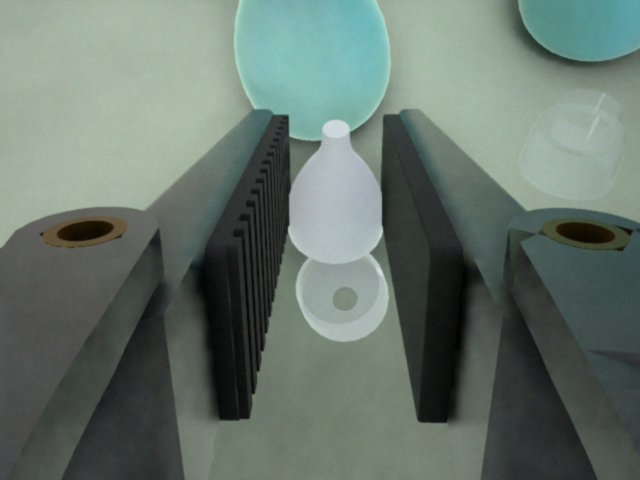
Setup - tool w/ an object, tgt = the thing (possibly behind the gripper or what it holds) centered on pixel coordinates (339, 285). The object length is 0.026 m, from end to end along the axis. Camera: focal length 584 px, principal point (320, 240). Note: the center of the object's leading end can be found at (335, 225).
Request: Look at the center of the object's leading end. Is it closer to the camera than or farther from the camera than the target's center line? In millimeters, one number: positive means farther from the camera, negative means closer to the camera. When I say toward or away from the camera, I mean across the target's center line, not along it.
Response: 9.4
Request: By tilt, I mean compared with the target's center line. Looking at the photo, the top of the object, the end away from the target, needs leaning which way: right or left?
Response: left
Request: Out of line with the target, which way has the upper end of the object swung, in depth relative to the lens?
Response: Away from the lens
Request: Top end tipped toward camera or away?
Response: away
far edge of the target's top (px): (325, 245)
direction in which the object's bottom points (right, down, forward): [0.01, 0.61, 0.79]
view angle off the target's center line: 18°
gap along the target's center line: 9.0 mm
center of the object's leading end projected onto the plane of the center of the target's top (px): (340, 241)
